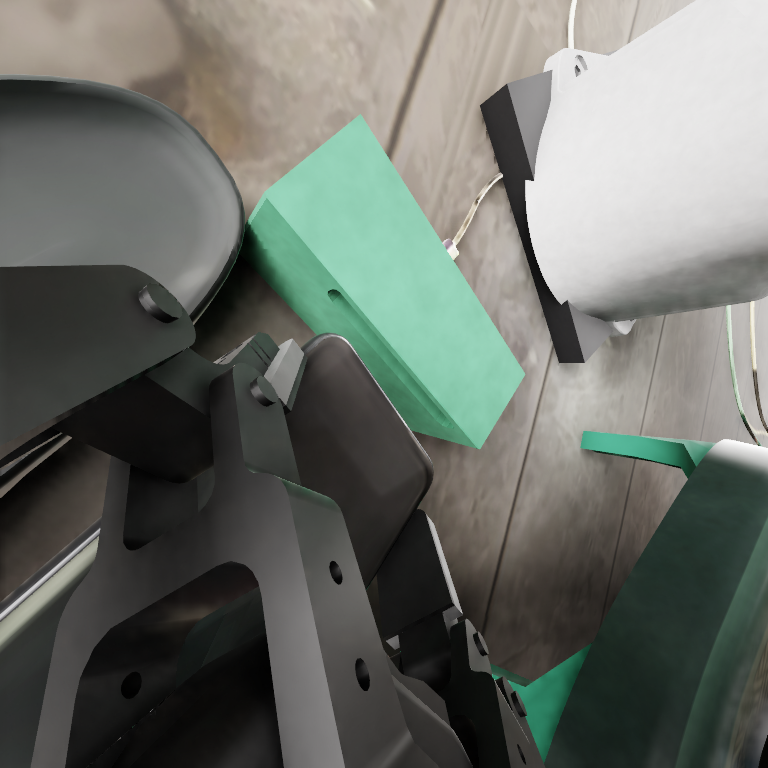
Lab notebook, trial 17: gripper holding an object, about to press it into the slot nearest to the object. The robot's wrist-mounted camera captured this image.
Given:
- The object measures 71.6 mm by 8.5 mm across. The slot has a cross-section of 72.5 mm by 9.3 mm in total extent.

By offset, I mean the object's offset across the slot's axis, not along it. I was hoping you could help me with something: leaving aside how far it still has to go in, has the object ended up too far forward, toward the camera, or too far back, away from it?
back
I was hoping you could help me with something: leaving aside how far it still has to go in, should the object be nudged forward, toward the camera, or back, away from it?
forward
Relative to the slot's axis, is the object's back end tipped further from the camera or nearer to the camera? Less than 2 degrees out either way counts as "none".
Nearer
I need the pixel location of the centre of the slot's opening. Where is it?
[396, 367]
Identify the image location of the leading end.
[388, 404]
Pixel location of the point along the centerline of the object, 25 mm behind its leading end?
[345, 456]
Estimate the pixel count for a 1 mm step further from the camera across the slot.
1.0
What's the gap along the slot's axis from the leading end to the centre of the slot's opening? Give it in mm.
12.0 mm
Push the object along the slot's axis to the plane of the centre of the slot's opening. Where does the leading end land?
[407, 379]
